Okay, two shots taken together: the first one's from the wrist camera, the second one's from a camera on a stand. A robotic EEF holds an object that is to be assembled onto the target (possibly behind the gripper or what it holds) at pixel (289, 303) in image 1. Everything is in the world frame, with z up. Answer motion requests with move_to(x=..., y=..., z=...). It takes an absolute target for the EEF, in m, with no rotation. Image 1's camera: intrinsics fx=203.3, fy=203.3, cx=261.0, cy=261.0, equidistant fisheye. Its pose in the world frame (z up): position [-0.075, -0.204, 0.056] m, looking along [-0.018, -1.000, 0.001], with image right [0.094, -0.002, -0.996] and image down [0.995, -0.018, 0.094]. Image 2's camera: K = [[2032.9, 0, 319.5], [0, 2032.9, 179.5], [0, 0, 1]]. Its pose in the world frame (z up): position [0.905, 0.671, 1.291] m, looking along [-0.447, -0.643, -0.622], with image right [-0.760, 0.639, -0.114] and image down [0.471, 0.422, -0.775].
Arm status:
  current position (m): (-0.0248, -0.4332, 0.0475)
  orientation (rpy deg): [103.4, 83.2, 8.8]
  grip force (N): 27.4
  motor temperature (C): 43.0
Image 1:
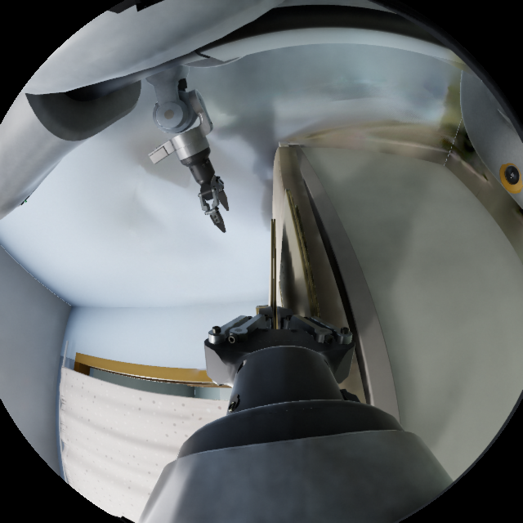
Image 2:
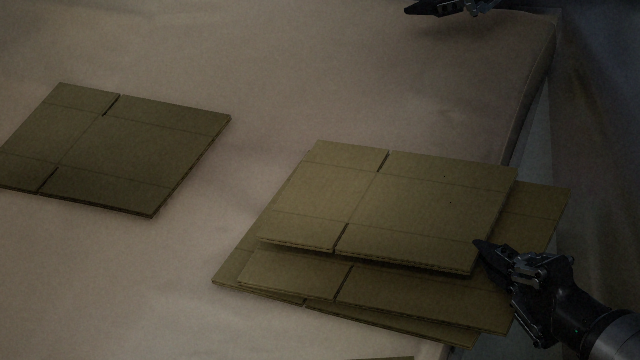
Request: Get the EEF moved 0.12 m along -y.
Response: move_to(x=-0.0248, y=-0.5532, z=0.0475)
